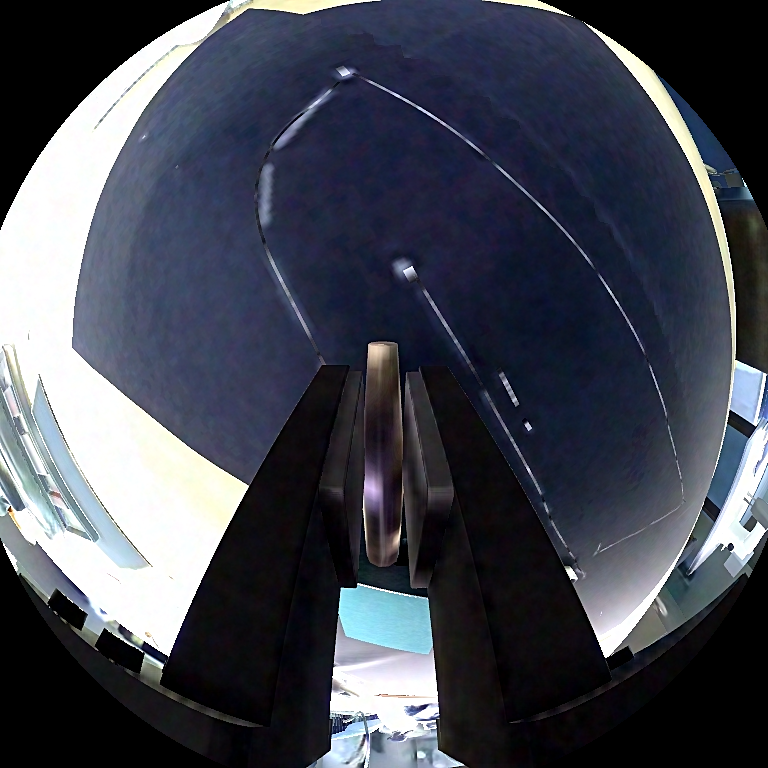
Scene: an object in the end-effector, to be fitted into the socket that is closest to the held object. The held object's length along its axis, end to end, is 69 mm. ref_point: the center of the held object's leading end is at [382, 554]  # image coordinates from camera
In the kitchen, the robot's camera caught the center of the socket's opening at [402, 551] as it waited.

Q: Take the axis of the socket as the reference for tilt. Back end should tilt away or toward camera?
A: toward
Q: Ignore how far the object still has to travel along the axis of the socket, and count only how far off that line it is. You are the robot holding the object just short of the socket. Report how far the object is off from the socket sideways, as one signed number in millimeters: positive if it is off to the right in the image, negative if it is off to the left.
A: -7 mm
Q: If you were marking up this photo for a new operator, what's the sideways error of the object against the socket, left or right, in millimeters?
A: Left, 7 mm
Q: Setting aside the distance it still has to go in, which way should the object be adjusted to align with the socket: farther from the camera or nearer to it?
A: Farther
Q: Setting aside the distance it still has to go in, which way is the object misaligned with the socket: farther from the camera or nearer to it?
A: Nearer
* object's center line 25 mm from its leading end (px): [382, 501]
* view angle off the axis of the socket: 36°
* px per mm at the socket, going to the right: 2.9
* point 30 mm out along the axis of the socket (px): [406, 488]
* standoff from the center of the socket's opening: 1 mm
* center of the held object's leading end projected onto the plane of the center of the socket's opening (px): [382, 556]
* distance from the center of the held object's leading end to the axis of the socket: 7 mm
